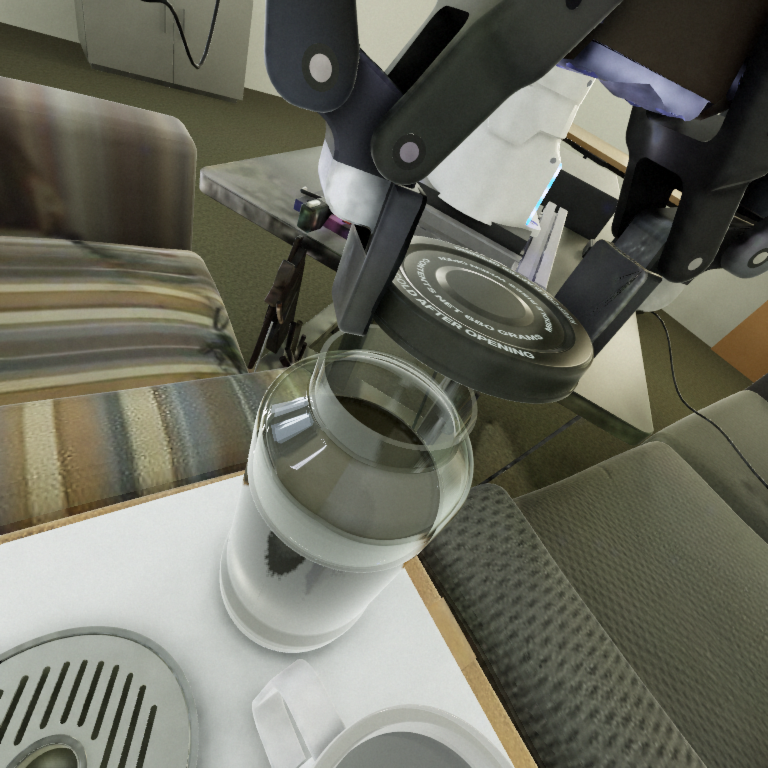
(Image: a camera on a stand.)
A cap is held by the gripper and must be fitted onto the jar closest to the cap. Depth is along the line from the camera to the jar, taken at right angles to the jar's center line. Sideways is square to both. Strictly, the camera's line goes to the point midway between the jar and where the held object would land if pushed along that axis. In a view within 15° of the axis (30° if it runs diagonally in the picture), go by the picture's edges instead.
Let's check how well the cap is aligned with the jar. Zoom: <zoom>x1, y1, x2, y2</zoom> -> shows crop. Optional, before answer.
<zoom>200, 220, 590, 610</zoom>
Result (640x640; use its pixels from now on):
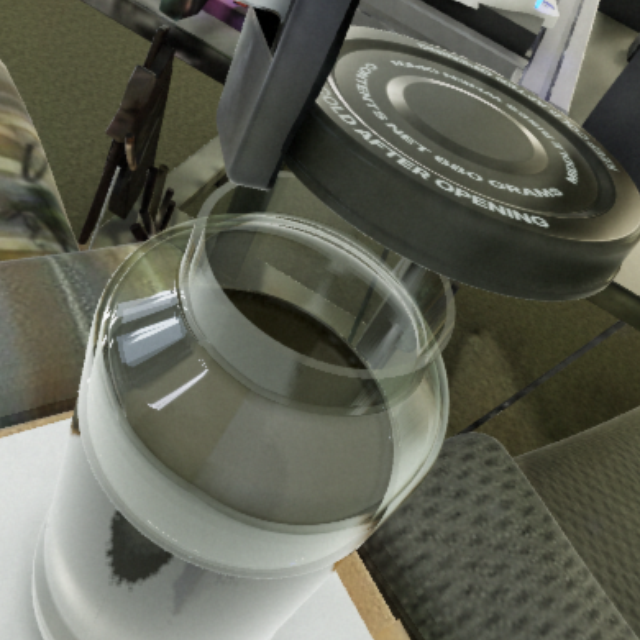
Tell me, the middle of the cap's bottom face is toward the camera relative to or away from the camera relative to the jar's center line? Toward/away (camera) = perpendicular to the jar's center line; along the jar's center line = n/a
toward
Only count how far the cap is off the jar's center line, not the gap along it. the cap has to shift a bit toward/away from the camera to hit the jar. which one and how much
away, 4.7 mm
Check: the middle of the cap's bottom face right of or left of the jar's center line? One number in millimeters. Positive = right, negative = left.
9.3
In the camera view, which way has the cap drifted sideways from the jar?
To the right
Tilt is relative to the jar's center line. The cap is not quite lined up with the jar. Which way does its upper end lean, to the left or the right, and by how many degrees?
To the left, 2°
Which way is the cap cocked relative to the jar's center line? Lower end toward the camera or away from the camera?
toward
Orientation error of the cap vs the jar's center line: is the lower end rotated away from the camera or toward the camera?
toward
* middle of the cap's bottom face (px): [442, 167]
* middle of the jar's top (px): [330, 262]
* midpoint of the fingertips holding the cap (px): [409, 218]
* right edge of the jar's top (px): [453, 334]
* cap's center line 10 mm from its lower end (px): [470, 118]
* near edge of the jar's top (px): [274, 351]
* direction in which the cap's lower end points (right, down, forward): [-0.34, 0.73, 0.59]
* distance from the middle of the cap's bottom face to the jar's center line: 10.4 mm
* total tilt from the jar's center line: 5°
